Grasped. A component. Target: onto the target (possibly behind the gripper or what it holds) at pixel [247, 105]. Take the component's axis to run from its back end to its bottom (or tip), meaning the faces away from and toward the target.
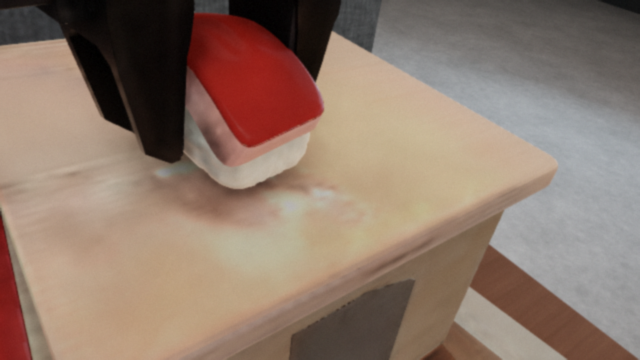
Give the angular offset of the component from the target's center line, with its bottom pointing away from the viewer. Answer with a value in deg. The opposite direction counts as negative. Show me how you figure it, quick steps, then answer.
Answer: Bottom at (219, 133)
30 mm back along its center line: (225, 33)
If it were straight, that would be at (219, 29)
The difference has a component of 3.2 px toward the viewer
At about 1.46 px/mm, that's 3.2 / 1.46 = 2.2 mm
Its back end leans asin(2.2 / 30) = 4° that way, so its bottom points away from the viewer
Final answer: 4
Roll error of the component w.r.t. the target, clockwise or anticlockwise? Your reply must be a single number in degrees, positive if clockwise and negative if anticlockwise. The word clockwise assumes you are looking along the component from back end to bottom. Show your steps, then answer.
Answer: Across its bottom, its midline runs from (176, 148) to (257, 119)
Matched to the target, that would run from (172, 144) to (261, 123)
So it's rolled about 9° anticlockwise
Final answer: -9
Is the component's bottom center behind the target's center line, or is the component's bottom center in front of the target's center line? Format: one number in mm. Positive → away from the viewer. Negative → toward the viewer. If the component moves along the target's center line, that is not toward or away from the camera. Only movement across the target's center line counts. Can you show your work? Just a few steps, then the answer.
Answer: Bottom at (219, 133), target at (247, 105)
Gap along the axis ≈ 6.3 mm
Pushed straight on, it lands at (219, 151)
Its miss has a component of 47.3 px toward the viewer
Scale that way ≈ 1.62 px/mm
Offset = 47.3 / 1.62 = 29.2 mm
Final answer: -29.2
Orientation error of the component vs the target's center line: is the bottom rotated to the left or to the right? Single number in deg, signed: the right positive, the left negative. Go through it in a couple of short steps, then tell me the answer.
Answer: Bottom at (219, 133)
30 mm back along its center line: (225, 33)
If it were straight, that would be at (219, 29)
The difference has a component of 7.0 px to the right
At about 4.15 px/mm, that's 7.0 / 4.15 = 1.7 mm
Its back end leans asin(1.7 / 30) = 3° that way, so its bottom points to the left
Final answer: -3
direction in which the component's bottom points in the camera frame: [-0.18, 0.75, 0.63]
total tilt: 5 degrees
